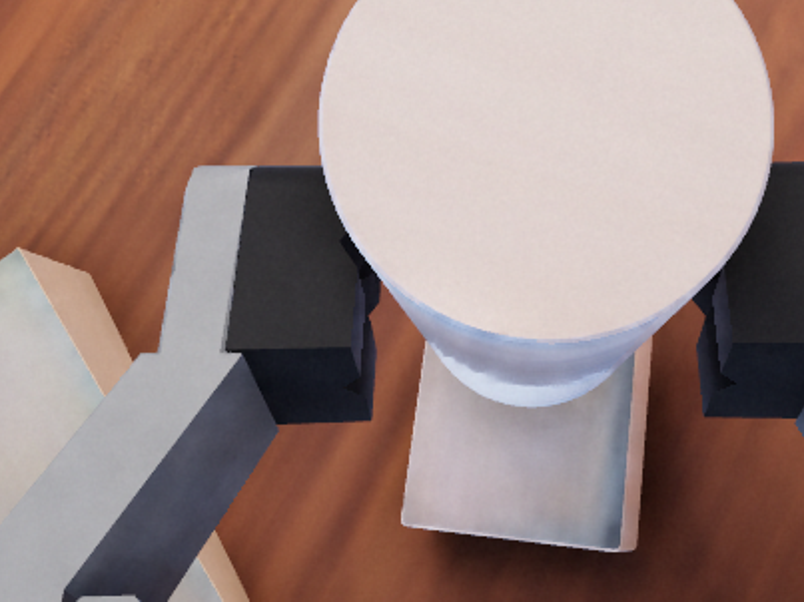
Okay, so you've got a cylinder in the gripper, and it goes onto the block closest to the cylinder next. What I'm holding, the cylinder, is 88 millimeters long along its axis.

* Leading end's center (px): [532, 290]
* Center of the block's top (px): [534, 298]
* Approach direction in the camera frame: [0.20, 0.38, 0.91]
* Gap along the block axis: 3.7 mm
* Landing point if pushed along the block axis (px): [537, 295]
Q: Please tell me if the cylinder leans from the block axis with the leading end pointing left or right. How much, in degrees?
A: Left, 12 degrees
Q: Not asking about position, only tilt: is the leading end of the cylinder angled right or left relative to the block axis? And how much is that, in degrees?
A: Left, 12 degrees
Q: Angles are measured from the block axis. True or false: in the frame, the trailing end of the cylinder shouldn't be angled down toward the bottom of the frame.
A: True
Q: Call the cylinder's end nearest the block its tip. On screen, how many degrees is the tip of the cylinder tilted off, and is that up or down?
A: 3°, up
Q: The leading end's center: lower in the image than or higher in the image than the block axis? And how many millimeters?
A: Higher, 0.5 mm
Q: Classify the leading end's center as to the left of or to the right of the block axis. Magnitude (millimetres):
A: Right, 0.5 mm
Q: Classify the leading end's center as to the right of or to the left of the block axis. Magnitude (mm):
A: Right, 0.5 mm
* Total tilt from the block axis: 13 degrees
